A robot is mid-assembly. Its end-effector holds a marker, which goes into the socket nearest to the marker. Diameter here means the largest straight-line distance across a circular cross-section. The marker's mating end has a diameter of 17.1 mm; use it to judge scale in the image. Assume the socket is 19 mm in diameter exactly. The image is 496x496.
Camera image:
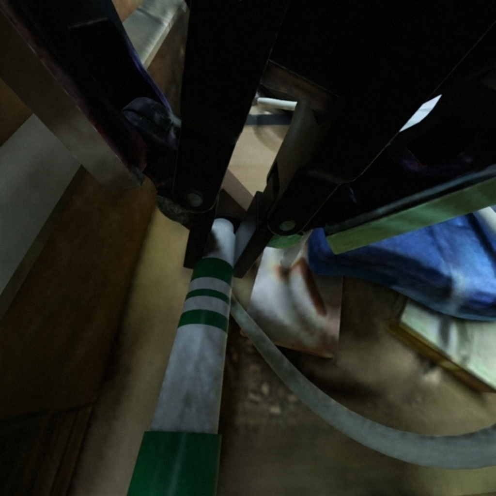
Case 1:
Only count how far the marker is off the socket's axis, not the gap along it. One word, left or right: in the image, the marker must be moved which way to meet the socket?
right
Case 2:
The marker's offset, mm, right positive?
-2.6 mm
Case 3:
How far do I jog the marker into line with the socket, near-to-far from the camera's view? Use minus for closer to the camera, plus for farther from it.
+2.4 mm
